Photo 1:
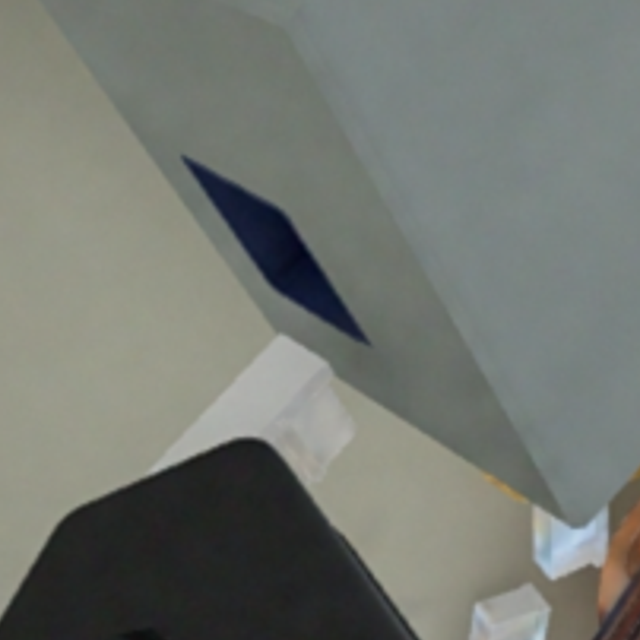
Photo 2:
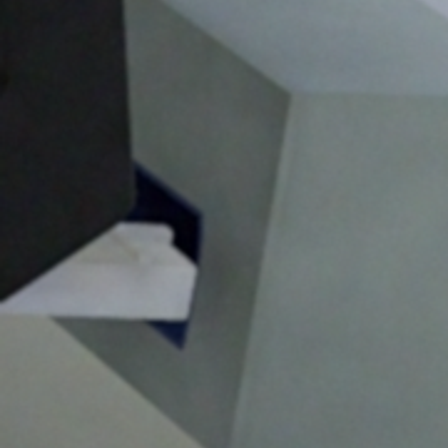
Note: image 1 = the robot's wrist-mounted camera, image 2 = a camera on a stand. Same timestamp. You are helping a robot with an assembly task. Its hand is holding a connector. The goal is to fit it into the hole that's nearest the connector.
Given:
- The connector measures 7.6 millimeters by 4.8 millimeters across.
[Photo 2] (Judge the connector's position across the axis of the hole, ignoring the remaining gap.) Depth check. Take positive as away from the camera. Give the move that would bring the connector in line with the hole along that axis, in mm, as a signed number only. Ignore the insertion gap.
+9
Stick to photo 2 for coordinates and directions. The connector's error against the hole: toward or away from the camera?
Toward
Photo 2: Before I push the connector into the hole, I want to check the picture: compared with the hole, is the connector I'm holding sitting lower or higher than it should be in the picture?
lower
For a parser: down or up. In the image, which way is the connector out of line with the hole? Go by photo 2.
down
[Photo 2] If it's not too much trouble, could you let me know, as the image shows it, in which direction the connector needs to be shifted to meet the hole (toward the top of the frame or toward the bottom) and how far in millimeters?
Toward the top of the frame, 1 mm
